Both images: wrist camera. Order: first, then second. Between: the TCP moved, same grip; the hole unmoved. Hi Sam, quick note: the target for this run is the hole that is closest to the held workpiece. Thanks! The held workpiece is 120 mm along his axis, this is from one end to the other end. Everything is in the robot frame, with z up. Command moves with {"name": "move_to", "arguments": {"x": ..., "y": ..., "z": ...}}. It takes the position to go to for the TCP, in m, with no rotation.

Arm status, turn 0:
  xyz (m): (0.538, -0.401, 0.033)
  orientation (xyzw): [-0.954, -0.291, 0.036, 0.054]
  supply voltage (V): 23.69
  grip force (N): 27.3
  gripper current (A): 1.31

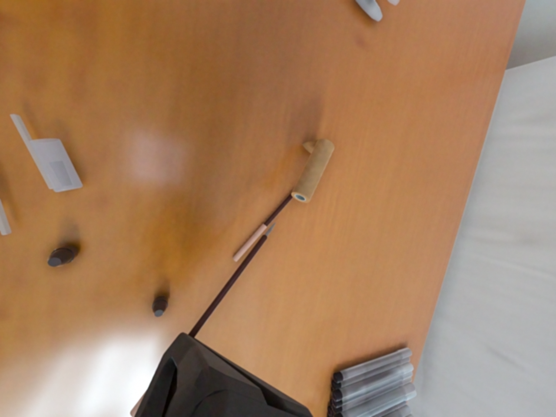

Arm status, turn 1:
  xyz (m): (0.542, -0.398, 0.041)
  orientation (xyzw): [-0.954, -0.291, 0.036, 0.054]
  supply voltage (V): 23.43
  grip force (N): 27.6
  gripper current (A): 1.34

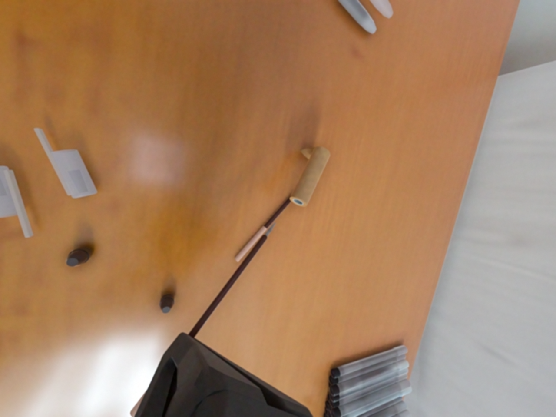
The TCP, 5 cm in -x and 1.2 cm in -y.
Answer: {"name": "move_to", "arguments": {"x": 0.492, "y": -0.410, "z": 0.041}}
